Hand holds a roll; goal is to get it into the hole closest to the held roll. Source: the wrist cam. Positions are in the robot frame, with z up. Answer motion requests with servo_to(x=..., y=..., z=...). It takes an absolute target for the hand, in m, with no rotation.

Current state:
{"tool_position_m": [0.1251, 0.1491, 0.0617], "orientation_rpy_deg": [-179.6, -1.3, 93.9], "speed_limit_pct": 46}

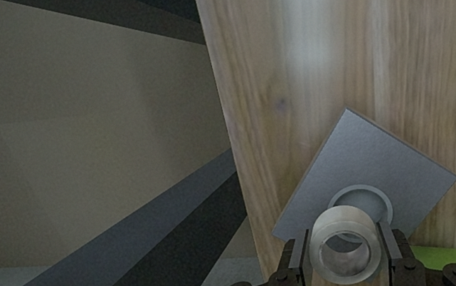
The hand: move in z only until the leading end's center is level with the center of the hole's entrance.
servo_to(x=0.1251, y=0.1491, z=0.0337)
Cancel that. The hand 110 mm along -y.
servo_to(x=0.1251, y=0.0391, z=0.0617)
